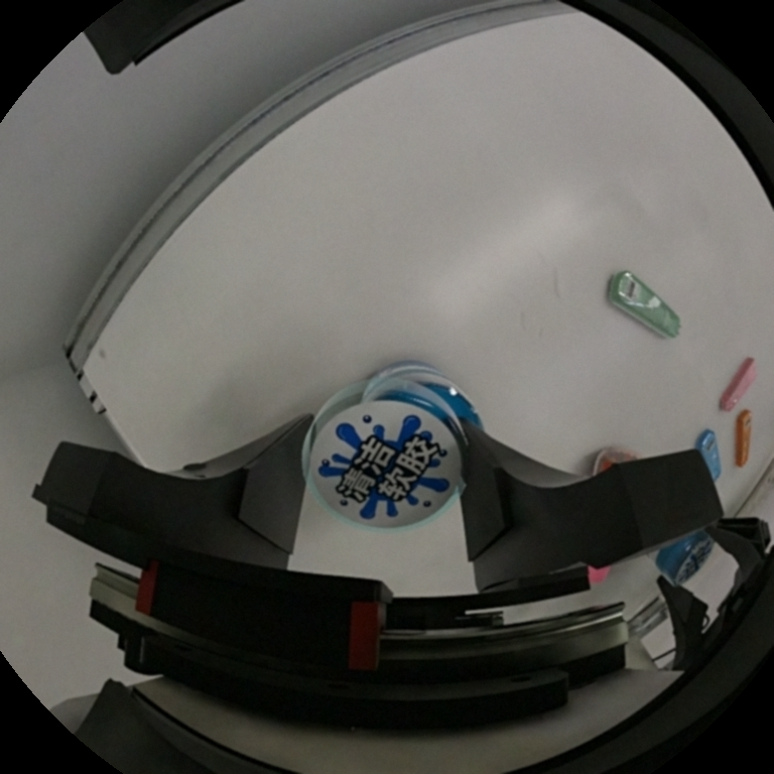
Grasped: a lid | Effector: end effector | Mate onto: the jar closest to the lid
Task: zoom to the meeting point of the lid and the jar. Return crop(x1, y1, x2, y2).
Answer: crop(230, 280, 580, 630)
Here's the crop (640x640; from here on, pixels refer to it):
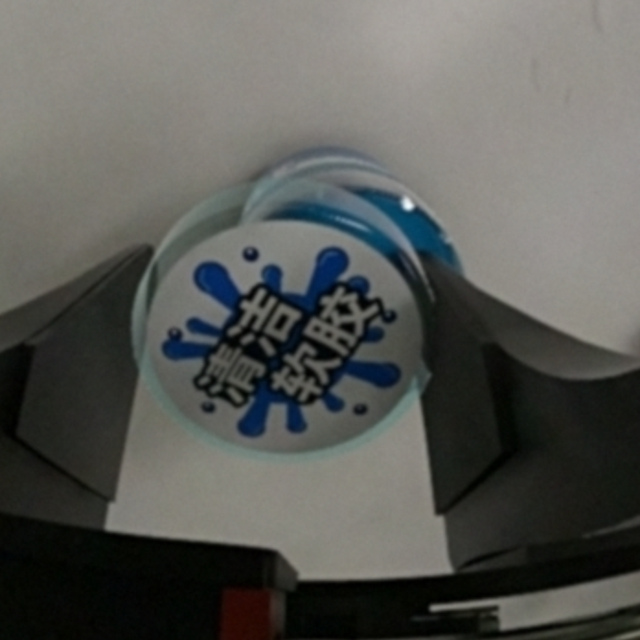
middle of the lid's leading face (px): (285, 315)
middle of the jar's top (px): (348, 310)
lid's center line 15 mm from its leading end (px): (284, 349)
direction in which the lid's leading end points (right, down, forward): [0.02, -0.30, 0.95]
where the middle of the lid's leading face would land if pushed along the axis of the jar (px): (285, 295)
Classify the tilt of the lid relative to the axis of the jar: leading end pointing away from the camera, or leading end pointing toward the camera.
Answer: toward
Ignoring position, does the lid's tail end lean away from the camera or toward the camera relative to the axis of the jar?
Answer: away
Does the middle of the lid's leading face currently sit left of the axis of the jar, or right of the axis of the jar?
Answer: left
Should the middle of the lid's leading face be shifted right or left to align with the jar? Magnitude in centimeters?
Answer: right, 1.53 cm
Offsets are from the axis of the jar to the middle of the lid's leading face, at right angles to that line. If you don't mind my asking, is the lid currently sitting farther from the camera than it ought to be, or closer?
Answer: closer
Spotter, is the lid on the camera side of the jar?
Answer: Yes
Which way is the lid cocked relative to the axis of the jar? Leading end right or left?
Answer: right
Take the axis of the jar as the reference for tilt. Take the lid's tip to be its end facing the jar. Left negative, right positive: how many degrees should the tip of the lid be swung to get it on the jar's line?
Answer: -2°
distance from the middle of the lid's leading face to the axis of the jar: 1.67 cm
